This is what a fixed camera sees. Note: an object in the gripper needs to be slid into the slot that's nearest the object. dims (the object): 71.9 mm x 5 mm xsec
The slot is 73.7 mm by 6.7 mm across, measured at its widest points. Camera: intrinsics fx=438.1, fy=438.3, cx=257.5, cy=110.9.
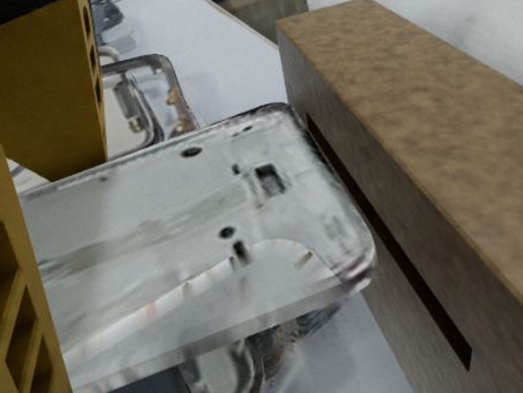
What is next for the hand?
Tilt the object's rear end 3° toward the top of the picture and 5° nearer to the camera, pivoting on its leading end. Move the object 11 mm toward the bottom of the picture and 17 mm nearer to the camera. Then push it straight in.
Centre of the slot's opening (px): (362, 201)
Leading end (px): (326, 164)
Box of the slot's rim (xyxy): [305, 109, 472, 373]
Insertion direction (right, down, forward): [0.95, -0.28, 0.12]
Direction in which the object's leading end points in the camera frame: [0.94, -0.35, 0.05]
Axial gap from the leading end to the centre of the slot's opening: 1 mm
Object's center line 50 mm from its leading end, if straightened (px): (139, 222)
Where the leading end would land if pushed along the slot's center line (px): (330, 163)
